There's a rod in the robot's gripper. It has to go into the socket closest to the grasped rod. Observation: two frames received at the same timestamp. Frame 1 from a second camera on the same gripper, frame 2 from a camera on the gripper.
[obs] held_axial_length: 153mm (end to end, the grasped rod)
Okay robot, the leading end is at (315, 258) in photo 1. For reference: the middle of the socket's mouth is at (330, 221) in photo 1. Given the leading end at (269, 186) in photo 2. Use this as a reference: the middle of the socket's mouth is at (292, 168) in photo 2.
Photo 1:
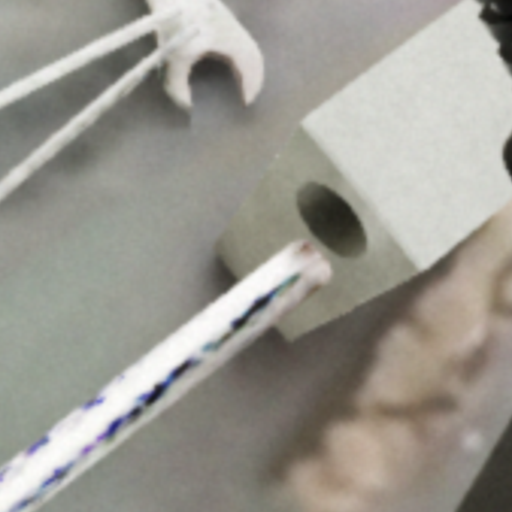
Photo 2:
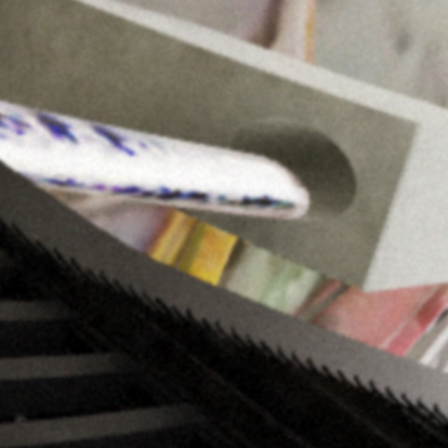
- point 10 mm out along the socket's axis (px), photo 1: (268, 270)
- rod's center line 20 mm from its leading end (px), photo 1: (183, 359)
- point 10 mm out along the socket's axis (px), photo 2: (250, 164)
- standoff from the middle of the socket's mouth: 4.7 mm
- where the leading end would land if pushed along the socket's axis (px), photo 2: (288, 188)
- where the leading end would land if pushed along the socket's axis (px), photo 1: (343, 236)

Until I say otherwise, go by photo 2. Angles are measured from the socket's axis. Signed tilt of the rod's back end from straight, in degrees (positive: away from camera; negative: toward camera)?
+5°

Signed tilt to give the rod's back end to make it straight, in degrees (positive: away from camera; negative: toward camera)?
-5°

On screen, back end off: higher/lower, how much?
Higher, 3°

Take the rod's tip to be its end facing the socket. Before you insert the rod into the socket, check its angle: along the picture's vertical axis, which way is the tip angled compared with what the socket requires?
Down

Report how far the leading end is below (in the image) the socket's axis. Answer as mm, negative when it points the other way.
2.4

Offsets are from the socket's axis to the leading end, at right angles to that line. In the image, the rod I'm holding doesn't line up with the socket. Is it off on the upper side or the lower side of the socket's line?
lower
